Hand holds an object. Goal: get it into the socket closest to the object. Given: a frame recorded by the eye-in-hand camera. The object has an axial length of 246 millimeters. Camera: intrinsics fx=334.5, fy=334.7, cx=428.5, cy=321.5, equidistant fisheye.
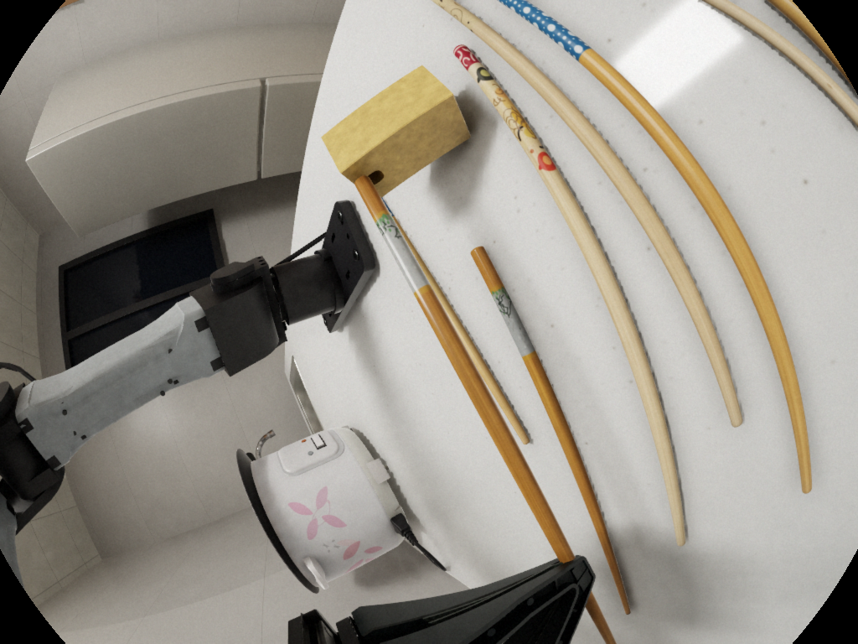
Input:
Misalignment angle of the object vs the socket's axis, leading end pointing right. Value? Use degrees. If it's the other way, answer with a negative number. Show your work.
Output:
Leading end at [361, 180]
50 mm back along its center line: [415, 276]
If it were straight, that would be at [415, 275]
The difference has a component of 1.1 px left
At about 2.8 px/mm, that's 1.1 / 2.8 = 0.4 mm
Its back end leans asin(0.4 / 50) = 0° that way
So: 0
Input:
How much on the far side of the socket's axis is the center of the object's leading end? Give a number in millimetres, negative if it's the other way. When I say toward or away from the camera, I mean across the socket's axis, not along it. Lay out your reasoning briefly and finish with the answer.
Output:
Leading end at [361, 180], socket at [374, 178]
Gap along the axis ≈ 2.2 mm
Pushed straight in, it lands at [360, 177]
Its miss has a component of 8.0 px closer to the camera
Scale that way ≈ 1.45 px/mm
Offset = 8.0 / 1.45 = 5.5 mm
So: -5.5
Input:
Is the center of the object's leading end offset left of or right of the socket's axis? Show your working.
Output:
Leading end at [361, 180], socket at [374, 178]
Gap along the axis ≈ 2.2 mm
Pushed straight in, it lands at [360, 177]
Its miss has a component of 12.5 px left
Scale that way ≈ 2.33 px/mm
Offset = 12.5 / 2.33 = 5.4 mm
So: Left
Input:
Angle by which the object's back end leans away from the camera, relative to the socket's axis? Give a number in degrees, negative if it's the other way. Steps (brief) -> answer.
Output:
If it were straight, the object would be seen about 50° from end-on
It's seen about 50° from end-on
Its back end leans 50 - 50 = 0°
So: 0
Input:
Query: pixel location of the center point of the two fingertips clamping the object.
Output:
[579, 571]
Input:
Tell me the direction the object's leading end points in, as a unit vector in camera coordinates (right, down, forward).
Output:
[-0.46, -0.86, 0.22]
